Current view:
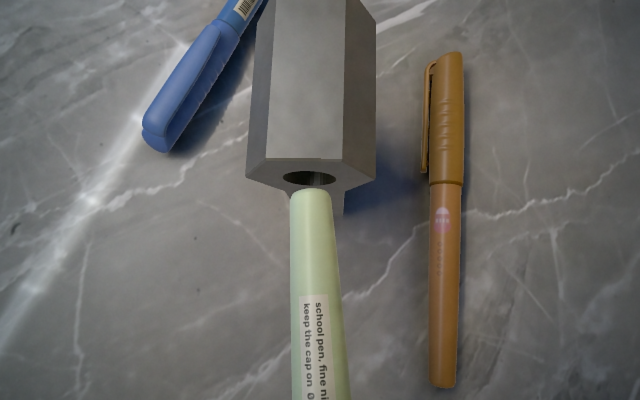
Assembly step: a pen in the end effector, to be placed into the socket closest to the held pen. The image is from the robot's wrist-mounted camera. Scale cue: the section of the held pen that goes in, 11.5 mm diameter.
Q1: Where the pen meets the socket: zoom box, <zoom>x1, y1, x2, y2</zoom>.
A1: <zoom>160, 90, 470, 400</zoom>
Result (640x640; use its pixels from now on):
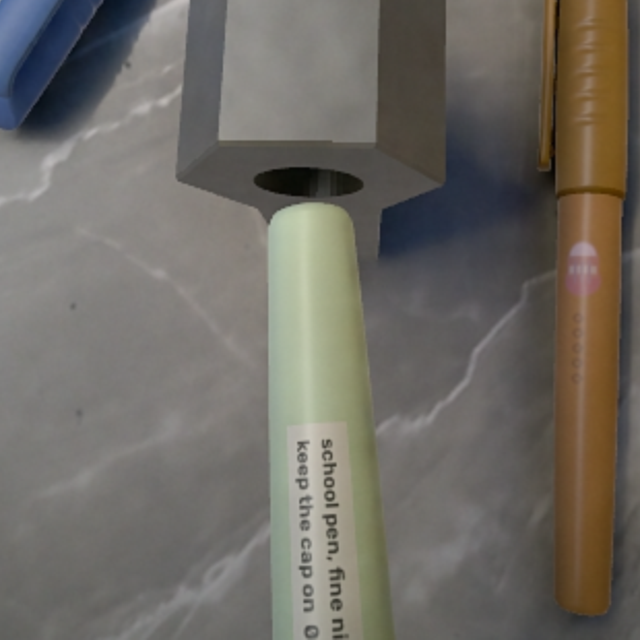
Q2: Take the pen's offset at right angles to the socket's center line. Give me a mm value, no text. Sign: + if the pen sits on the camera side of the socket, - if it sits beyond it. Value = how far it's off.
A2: 9.9
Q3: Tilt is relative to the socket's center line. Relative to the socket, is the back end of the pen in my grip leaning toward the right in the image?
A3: Yes
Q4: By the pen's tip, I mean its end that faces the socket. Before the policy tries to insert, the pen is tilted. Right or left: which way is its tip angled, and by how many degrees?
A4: Left, 5 degrees
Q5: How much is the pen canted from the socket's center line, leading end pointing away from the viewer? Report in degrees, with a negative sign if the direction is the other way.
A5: 9
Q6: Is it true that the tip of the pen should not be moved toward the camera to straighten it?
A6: No
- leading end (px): [309, 212]
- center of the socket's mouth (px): [308, 183]
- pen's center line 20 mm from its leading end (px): [320, 387]
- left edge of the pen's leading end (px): [268, 214]
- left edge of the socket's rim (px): [252, 181]
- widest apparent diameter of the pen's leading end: 82 px
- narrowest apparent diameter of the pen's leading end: 31 px
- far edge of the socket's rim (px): [308, 197]
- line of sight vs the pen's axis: 68°
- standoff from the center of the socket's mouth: 0.62 cm
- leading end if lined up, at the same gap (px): [306, 230]
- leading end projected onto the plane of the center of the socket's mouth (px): [311, 160]
